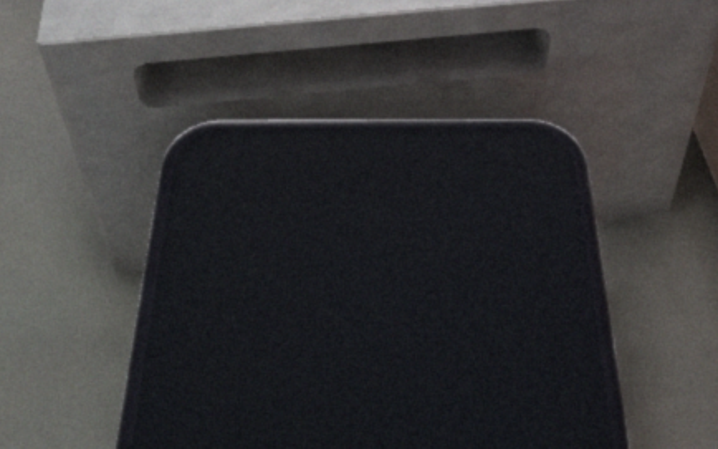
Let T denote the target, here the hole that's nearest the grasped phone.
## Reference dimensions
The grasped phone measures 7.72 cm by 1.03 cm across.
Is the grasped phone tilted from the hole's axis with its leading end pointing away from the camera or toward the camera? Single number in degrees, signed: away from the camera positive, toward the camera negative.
-4

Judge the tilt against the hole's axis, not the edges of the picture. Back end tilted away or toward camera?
away

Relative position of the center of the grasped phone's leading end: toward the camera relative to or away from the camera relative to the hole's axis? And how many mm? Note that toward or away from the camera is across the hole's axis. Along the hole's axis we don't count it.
away, 4 mm

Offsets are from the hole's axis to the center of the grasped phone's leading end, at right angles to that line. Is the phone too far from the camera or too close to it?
Too far from the camera, by 4 mm.

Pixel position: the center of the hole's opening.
x=345, y=68

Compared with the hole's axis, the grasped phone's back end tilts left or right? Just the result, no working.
left

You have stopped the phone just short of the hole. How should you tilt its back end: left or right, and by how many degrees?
Right, 6°

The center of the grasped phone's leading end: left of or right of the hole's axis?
right

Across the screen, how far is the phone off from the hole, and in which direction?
4 mm to the right

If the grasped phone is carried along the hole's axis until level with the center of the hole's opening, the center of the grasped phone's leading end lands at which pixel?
x=369, y=79

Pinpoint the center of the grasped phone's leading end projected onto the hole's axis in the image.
x=350, y=118

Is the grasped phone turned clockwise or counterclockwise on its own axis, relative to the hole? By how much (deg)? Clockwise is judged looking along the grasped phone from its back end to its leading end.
clockwise, 1°

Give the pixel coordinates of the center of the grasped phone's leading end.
x=375, y=129

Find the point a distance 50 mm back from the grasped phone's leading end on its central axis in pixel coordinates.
x=373, y=404

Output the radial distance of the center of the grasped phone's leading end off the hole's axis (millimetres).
6 mm
